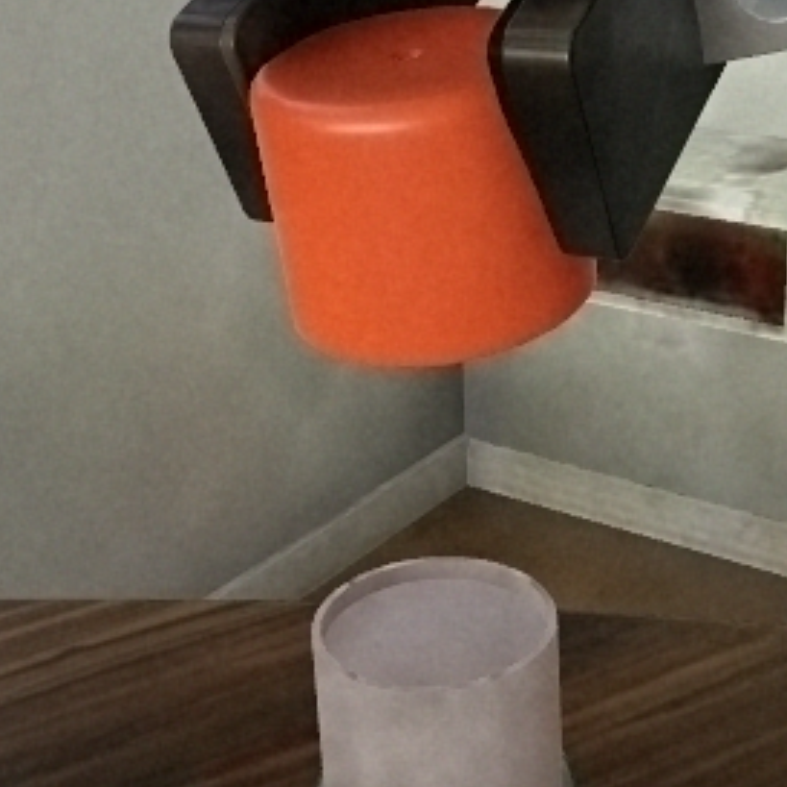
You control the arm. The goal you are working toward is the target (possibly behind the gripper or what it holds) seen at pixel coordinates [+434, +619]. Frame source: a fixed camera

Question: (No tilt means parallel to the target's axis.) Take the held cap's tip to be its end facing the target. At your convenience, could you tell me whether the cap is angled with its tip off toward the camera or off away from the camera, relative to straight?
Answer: Away

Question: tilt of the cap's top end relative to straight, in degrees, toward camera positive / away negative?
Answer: +7°

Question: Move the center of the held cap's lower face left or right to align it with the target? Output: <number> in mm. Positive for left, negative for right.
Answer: 3

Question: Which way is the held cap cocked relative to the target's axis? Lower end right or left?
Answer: right

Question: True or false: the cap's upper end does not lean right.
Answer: true

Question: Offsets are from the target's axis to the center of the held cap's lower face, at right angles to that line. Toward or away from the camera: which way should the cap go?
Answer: Away from the camera

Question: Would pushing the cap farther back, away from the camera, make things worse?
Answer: No

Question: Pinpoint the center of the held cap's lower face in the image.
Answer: (445, 290)

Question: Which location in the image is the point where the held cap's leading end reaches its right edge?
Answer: (596, 268)

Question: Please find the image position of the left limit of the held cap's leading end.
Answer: (293, 312)

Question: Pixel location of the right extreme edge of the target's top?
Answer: (557, 610)

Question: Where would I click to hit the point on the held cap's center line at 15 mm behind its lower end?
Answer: (418, 128)

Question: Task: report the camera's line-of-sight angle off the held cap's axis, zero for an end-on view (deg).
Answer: 63

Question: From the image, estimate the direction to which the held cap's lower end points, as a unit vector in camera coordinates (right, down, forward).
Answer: [0.13, 0.90, 0.43]

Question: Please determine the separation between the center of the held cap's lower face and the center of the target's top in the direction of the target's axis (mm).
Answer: 34

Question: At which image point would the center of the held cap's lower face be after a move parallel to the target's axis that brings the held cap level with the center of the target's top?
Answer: (463, 637)

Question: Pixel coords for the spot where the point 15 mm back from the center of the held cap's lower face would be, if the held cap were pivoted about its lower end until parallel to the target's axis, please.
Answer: (436, 120)
